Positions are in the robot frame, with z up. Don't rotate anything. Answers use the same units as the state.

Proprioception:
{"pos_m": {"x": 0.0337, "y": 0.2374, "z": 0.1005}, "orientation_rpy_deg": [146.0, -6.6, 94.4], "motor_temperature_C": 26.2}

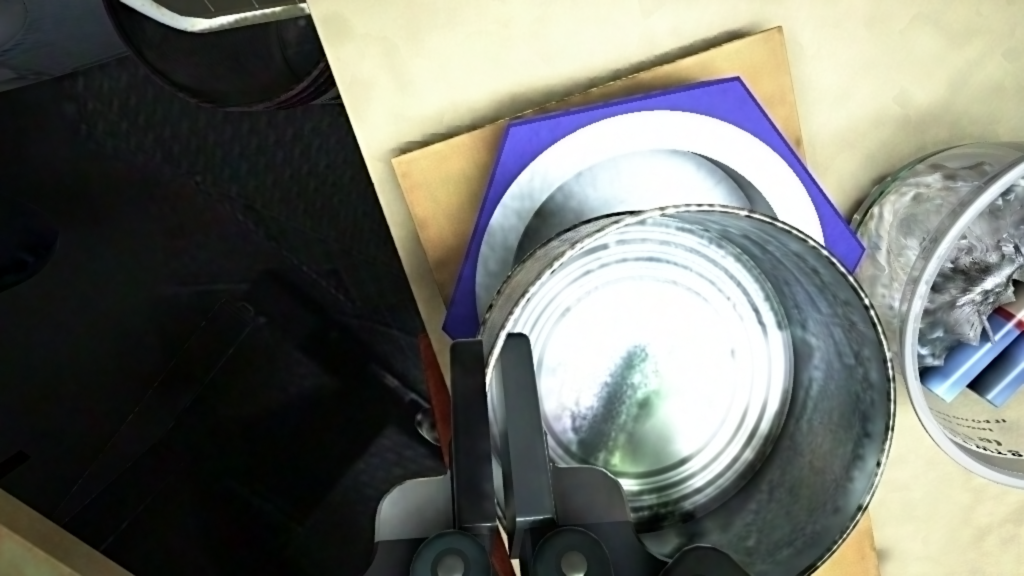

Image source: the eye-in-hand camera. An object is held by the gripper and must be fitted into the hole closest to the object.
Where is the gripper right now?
{"x": 0.0337, "y": 0.2374, "z": 0.1005}
